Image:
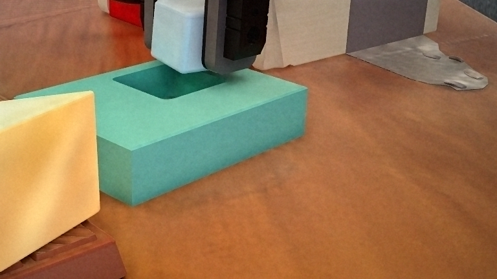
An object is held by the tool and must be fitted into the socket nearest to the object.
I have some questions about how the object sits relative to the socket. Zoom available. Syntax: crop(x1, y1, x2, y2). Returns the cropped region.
crop(50, 0, 300, 250)
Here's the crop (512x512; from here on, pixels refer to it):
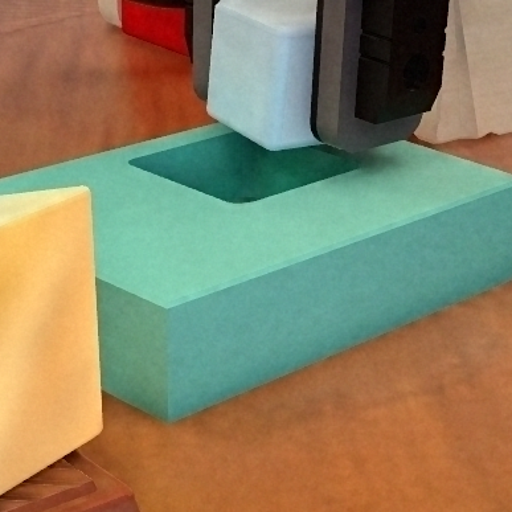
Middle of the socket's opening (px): (244, 164)
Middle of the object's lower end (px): (298, 125)
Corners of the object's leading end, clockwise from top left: (201, 115), (324, 100), (396, 136), (269, 155)
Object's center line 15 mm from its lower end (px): (301, 45)
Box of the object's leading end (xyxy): [201, 100, 396, 155]
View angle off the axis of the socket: 71°
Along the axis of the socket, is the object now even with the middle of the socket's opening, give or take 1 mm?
No
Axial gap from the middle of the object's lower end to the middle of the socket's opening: 4.4 mm
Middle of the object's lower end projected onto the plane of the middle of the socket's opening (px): (298, 149)
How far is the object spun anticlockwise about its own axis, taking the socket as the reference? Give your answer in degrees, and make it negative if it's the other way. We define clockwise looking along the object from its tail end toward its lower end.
-14
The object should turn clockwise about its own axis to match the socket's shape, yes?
No
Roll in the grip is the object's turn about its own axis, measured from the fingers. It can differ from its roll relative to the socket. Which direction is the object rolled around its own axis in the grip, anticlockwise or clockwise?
Clockwise
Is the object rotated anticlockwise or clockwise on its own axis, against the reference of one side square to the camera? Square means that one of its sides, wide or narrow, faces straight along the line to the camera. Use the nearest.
Anticlockwise
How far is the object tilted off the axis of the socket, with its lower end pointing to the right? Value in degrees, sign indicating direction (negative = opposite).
-1
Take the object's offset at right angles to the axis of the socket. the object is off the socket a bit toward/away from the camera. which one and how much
away, 9.2 mm
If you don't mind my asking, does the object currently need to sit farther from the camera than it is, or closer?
closer
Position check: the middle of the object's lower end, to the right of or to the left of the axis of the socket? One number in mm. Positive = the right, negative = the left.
9.5
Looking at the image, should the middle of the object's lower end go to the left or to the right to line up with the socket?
Left
